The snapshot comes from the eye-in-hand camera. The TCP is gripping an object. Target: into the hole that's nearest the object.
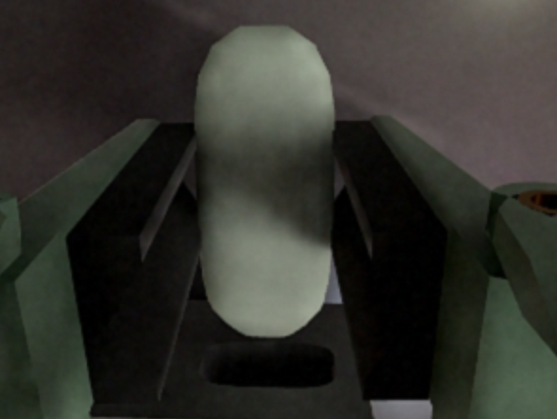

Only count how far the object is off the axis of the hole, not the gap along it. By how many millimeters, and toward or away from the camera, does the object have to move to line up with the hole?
5 mm toward the camera.
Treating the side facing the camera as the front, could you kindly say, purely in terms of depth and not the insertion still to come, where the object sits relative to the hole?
Behind it
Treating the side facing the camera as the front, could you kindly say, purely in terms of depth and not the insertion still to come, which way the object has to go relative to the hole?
Toward the front
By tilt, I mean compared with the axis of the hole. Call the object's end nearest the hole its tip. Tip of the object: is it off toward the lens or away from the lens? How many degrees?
Toward the lens, 6°
